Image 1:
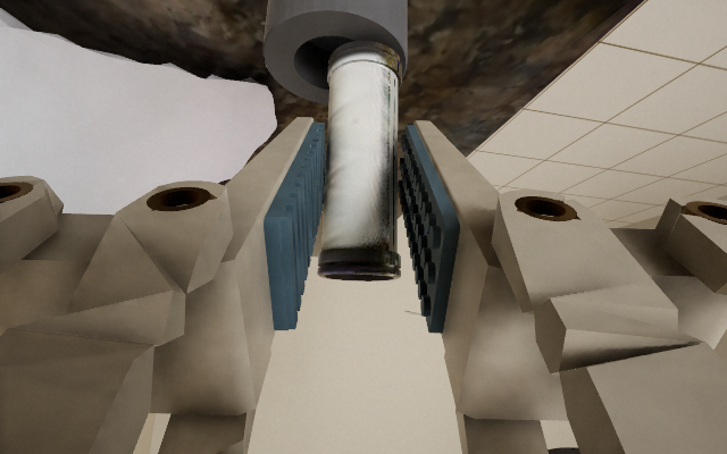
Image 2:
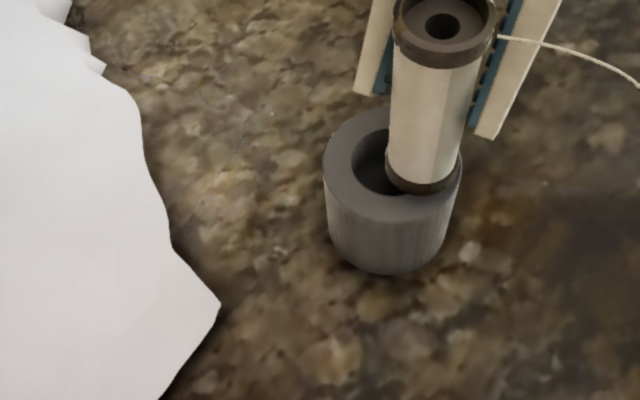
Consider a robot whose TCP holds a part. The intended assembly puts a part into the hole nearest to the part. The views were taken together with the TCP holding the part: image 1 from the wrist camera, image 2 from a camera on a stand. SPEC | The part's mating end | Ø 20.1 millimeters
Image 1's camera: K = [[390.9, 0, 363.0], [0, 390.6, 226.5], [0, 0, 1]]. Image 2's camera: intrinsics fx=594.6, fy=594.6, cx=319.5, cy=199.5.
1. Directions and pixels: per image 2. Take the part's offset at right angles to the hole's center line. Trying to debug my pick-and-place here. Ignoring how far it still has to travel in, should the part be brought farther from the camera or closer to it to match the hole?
Farther
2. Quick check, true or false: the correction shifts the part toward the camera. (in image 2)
False
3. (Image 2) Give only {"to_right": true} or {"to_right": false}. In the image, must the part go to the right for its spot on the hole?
{"to_right": false}
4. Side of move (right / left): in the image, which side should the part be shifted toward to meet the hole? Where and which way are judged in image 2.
Left
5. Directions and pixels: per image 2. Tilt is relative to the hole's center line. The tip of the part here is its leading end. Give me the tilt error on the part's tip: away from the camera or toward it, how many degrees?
Away from the camera, 2°
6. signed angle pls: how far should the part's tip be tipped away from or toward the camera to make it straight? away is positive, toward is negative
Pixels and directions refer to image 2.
-2°
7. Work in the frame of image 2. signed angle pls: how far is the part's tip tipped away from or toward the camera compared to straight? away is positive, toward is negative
+2°
